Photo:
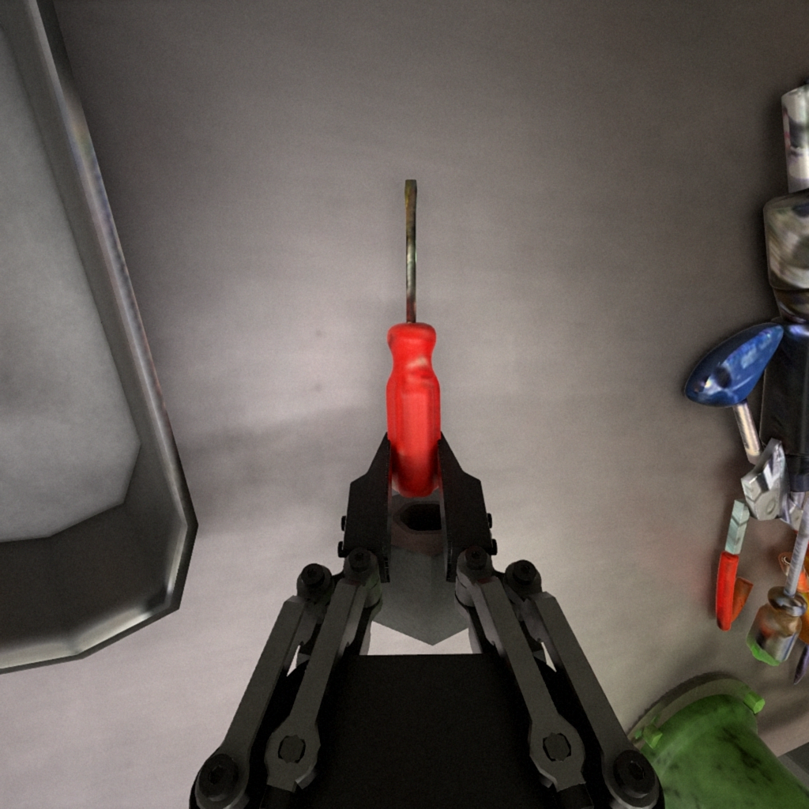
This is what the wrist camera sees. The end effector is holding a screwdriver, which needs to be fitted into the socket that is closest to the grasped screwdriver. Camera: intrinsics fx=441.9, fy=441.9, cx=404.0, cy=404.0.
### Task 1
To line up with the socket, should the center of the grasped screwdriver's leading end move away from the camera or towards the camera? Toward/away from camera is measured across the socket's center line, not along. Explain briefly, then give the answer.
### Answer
Leading end at (415, 491), socket at (426, 516)
Gap along the axis ≈ 8.5 mm
Pushed straight in, it lands at (416, 509)
Its miss has a component of 6.9 px away from the camera
Scale that way ≈ 1.24 px/mm
Offset = 6.9 / 1.24 = 5.6 mm
Answer: towards
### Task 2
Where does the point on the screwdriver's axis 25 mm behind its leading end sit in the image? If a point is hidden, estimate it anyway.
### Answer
(414, 433)
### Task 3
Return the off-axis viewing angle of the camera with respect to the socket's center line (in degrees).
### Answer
60
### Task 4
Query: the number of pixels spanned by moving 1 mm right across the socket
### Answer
2.5
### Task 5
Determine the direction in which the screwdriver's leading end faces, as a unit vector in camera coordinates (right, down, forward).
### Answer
[0.03, 0.96, 0.27]
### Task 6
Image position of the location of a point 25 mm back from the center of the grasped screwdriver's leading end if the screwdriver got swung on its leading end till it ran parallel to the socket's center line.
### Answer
(414, 433)
